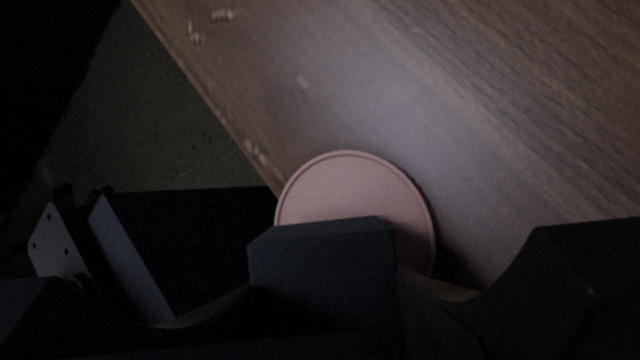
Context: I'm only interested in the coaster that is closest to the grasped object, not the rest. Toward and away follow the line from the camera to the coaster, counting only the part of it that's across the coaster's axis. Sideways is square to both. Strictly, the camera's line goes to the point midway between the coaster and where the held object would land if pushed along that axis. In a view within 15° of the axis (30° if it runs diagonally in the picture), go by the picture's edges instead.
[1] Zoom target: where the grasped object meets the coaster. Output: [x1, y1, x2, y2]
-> [190, 30, 520, 360]
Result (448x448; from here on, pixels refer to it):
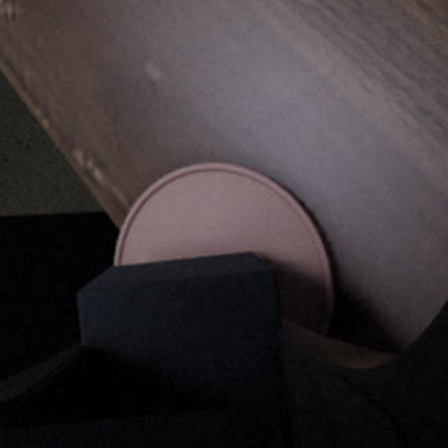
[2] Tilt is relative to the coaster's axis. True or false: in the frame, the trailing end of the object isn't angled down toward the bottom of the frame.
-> False
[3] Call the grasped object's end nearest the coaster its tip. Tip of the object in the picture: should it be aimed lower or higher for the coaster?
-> lower
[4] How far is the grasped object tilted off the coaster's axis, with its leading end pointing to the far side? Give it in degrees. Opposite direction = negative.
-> +25
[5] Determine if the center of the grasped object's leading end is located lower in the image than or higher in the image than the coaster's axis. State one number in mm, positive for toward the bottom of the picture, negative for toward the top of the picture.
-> +12.6
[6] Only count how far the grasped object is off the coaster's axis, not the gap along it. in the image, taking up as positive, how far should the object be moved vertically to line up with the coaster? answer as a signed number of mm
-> +12.6 mm
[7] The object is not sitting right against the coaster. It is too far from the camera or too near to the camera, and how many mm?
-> Too far from the camera, by 8.3 mm.
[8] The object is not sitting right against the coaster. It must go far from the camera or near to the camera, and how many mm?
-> Near to the camera, by 8.3 mm.
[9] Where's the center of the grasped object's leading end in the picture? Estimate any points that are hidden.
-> [188, 328]
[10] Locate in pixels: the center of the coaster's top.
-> [210, 281]
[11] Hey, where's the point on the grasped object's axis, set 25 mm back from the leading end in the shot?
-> [187, 348]
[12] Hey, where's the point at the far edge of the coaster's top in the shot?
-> [128, 320]
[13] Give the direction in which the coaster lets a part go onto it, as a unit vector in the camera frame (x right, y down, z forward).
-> [0.48, -0.02, 0.87]
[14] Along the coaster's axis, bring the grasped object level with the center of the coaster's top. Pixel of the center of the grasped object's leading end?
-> [207, 318]
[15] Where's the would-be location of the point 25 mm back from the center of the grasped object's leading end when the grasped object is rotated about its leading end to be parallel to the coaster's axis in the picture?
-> [153, 346]
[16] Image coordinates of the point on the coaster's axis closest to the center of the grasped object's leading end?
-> [192, 288]
